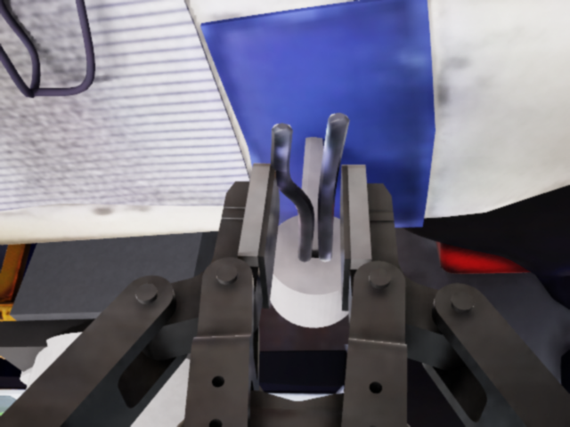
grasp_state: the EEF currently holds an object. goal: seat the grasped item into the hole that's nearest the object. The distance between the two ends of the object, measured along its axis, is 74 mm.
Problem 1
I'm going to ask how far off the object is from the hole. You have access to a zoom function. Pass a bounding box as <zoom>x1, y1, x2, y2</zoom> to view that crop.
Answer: <zoom>250, 140, 410, 300</zoom>
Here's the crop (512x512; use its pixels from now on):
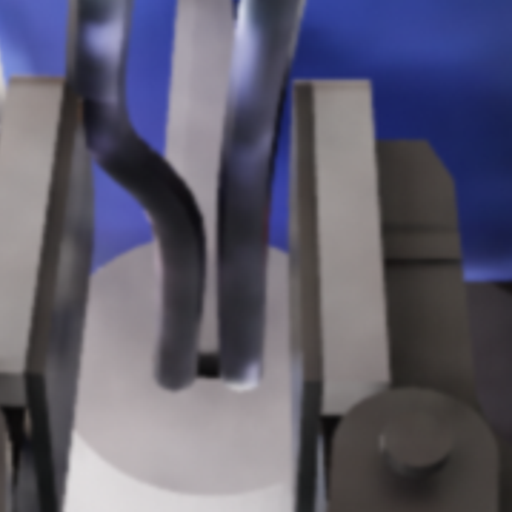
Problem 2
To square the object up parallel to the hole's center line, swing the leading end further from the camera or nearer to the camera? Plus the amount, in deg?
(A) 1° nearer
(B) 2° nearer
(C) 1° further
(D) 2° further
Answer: B
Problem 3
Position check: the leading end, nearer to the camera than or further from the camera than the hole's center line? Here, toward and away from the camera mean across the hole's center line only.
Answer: nearer
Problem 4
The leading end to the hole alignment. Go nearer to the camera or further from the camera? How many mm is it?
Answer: further, 8 mm
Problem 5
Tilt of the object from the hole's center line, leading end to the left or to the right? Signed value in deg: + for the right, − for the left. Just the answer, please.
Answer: 0
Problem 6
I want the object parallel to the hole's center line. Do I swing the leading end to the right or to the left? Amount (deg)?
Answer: 0°
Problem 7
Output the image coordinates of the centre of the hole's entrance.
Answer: (208, 359)
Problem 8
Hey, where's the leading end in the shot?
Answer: (207, 382)
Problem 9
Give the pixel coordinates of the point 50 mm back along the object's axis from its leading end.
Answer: (223, 107)
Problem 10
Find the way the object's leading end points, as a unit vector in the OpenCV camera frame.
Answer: [0.01, 0.56, 0.83]
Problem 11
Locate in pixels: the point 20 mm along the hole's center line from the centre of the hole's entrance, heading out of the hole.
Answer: (214, 259)
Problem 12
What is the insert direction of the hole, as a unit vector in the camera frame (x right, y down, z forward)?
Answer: [0.01, 0.59, 0.81]
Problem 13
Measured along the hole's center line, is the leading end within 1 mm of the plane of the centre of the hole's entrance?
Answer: no
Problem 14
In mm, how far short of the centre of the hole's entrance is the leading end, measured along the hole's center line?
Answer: 8 mm
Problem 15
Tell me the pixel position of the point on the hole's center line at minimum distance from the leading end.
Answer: (210, 319)
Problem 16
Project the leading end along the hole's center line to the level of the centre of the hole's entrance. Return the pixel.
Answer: (205, 420)
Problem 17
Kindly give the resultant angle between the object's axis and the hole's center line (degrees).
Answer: 2°
